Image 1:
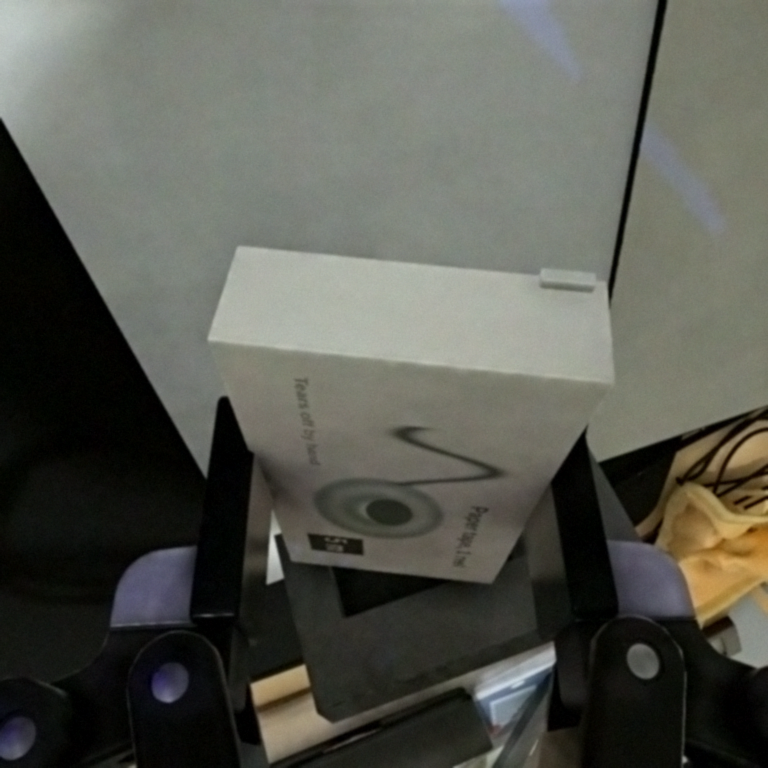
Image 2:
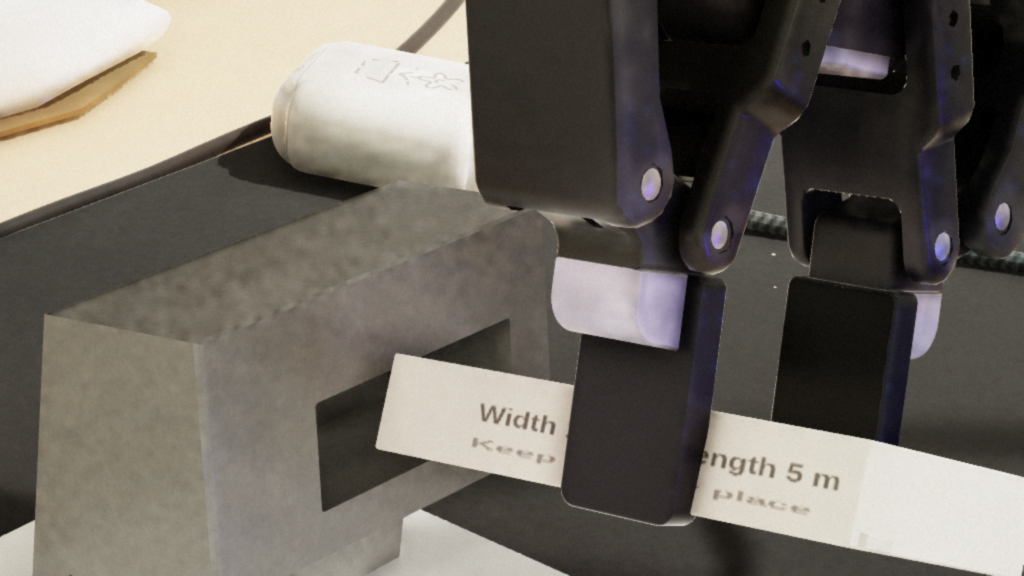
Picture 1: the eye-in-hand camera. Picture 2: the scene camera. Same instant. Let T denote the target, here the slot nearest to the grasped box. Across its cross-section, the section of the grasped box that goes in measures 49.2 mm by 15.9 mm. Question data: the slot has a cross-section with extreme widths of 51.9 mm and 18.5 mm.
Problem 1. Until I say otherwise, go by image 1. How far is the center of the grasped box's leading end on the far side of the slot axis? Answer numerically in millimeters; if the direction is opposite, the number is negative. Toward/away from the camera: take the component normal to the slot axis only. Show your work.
Image 1: leading end at [394, 541], slot at [429, 549]
Image 2: leading end at [478, 420], slot at [418, 411]
Let g be the gap along the axis, d the offset away from image 1's camera, and s the offset to the right in image 1
s ≈ -8.7 mm
In image 1 it looks 1.4 mm out along the axis: 0.3 g + 0.95 d + 0.08 s = 1.4
In image 2 it looks 10.1 mm out along the axis: 0.8 g + 0.06 d - 0.6 s = 10.1
Solving: g = 6.1 mm, d = 0.3 mm
So: 0.3
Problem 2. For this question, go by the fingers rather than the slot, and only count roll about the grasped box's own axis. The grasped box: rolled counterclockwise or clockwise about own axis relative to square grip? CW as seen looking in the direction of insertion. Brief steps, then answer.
Across its leading end, its midline runs from [297, 530] to [492, 552]
Square in the fingers, that would run from [295, 542] to [492, 540]
So it's rolled about 7° clockwise
So: clockwise
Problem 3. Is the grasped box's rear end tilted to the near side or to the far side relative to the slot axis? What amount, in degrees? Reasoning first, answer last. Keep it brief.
Leading end at [394, 541]
50 mm back along its center line: [403, 456]
If it were straight, that would be at [385, 453]
The difference has a component of 2.4 px to the near side
At about 4.98 px/mm, that's 2.4 / 4.98 = 0.5 mm
Its rear end leans asin(0.5 / 50) = 1° that way, so its leading end points to the far side
So: near side, 1°
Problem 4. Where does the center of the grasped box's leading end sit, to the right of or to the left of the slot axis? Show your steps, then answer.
Leading end at [394, 541], slot at [429, 549]
Gap along the axis ≈ 6.1 mm
Pushed straight in, it lands at [395, 548]
Its miss has a component of 33.9 px left
Scale that way ≈ 3.89 px/mm
Offset = 33.9 / 3.89 = 8.7 mm
So: left
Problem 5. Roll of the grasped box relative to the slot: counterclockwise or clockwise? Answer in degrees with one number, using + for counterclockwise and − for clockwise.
-24
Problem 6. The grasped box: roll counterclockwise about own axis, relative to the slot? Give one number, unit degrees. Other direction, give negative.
-24
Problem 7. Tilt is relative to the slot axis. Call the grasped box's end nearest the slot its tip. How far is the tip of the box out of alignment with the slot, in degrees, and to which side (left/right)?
4 degrees, left
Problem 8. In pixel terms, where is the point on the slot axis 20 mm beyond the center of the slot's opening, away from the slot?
[430, 522]
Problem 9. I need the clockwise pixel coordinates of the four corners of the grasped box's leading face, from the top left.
[302, 501], [493, 521], [492, 584], [291, 562]
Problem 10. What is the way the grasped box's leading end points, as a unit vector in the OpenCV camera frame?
[-0.02, 0.52, 0.85]
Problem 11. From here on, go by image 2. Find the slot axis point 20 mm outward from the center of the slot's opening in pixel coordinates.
[515, 431]
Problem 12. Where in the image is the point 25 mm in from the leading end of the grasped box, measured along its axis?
[594, 443]
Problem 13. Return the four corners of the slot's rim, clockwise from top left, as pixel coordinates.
[314, 404], [509, 317], [514, 419], [322, 512]
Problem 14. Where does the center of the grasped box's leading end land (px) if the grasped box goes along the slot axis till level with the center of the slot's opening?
[450, 414]
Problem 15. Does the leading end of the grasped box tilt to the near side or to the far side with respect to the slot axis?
far side
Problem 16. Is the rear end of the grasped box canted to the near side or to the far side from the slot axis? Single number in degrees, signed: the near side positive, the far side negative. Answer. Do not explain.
4
